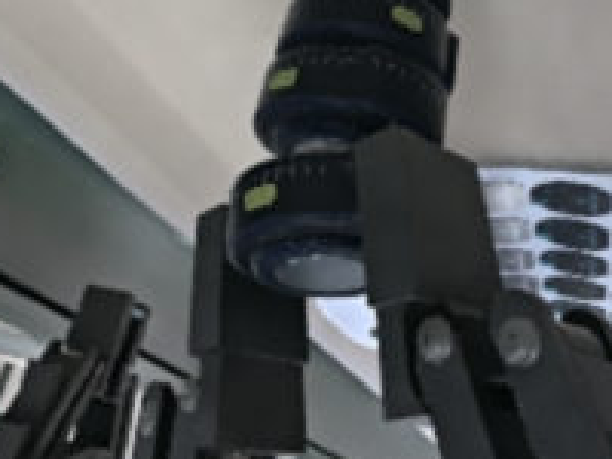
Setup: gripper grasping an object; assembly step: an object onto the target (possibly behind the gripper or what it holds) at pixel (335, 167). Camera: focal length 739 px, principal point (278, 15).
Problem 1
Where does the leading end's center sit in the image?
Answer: (331, 193)
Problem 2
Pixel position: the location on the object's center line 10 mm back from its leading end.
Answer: (331, 258)
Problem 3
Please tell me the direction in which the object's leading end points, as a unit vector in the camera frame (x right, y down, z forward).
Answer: [0.03, -0.78, 0.62]
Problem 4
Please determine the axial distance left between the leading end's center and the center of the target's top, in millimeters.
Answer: 5 mm
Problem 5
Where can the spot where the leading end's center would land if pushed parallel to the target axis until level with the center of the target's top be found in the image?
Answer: (337, 163)
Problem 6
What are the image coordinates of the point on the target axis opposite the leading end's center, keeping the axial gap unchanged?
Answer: (329, 197)
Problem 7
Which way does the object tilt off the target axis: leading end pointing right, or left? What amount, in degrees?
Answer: Left, 11°
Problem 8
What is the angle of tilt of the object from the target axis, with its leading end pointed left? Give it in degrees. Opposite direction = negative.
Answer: 11
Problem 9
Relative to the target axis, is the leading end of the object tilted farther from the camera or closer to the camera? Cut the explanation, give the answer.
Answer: Farther
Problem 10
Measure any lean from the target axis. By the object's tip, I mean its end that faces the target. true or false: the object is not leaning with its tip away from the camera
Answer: false
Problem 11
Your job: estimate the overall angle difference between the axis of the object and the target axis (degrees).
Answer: 12°
